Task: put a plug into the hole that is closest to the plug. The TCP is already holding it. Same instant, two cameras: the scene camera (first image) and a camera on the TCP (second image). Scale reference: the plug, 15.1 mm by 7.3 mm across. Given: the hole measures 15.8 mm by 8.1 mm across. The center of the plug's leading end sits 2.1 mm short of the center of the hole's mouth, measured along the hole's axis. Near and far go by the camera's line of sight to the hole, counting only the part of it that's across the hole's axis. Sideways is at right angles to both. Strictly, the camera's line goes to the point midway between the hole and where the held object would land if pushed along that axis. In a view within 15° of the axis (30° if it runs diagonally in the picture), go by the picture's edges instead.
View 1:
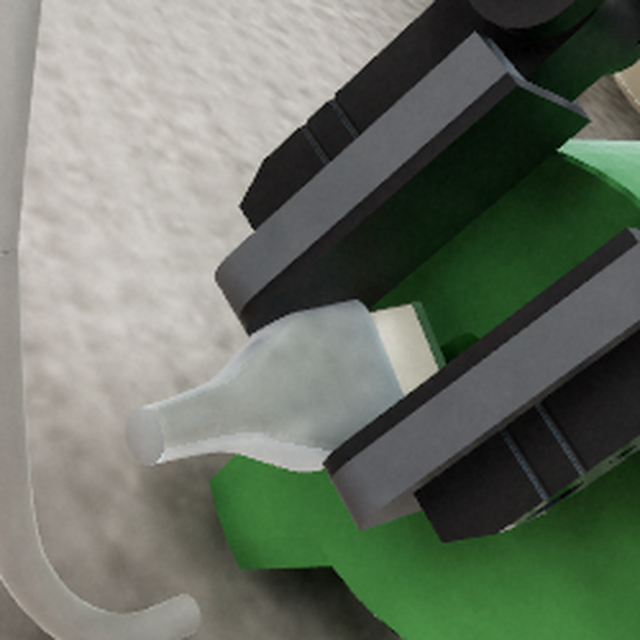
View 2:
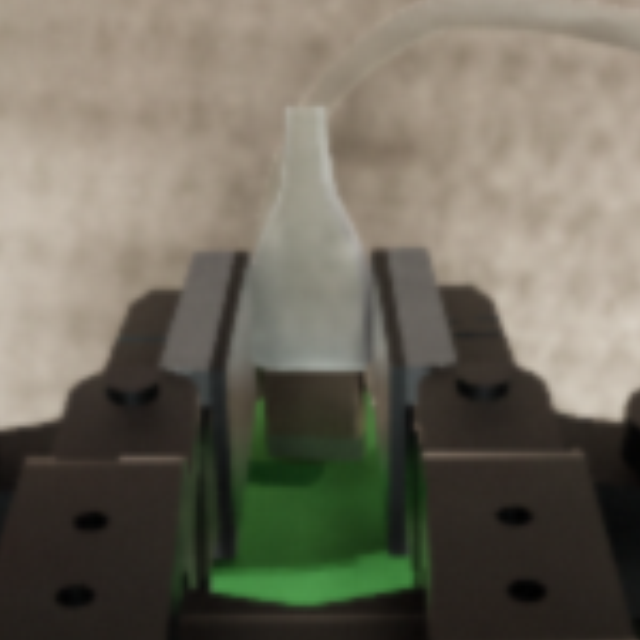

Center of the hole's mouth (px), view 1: (478, 406)
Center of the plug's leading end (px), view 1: (431, 355)
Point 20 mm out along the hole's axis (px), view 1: (377, 441)
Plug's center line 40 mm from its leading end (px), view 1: (178, 427)
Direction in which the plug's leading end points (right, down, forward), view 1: [0.60, 0.00, 0.80]
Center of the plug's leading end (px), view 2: (316, 455)
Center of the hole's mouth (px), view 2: (259, 472)
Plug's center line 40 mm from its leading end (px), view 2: (306, 140)
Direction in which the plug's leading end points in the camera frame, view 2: [0.03, 1.00, 0.03]
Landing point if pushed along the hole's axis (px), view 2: (317, 471)
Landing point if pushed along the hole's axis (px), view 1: (441, 352)
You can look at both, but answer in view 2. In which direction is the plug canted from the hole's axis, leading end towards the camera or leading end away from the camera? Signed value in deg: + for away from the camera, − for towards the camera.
-1.7
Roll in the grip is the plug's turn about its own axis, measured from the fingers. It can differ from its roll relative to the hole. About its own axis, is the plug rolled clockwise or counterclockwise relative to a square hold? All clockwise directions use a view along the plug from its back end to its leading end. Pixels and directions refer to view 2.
Clockwise
